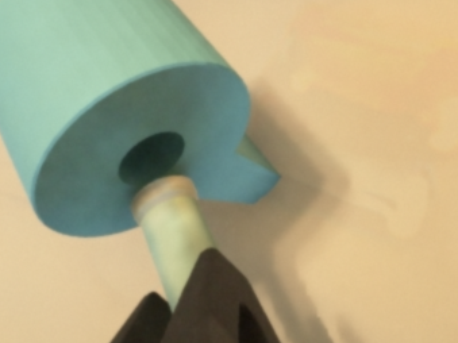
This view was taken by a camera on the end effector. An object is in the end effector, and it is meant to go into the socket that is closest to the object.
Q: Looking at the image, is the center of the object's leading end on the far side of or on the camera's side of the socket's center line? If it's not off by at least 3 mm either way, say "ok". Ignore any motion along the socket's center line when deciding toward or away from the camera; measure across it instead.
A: Far side
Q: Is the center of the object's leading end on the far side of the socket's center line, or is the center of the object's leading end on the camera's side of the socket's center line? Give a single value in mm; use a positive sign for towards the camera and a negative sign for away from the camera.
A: -12.6
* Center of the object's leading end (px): x=160, y=193
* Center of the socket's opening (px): x=152, y=159
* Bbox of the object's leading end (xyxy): [129, 173, 191, 211]
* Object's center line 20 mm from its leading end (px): x=187, y=259
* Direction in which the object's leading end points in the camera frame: [-0.39, -0.75, 0.54]
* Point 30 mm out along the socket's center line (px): x=214, y=253
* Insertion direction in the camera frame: [-0.52, -0.65, 0.55]
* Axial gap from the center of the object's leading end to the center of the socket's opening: 2.7 mm
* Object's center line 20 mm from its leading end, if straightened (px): x=198, y=252
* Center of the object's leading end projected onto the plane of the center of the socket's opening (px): x=156, y=185
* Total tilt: 9.6 deg
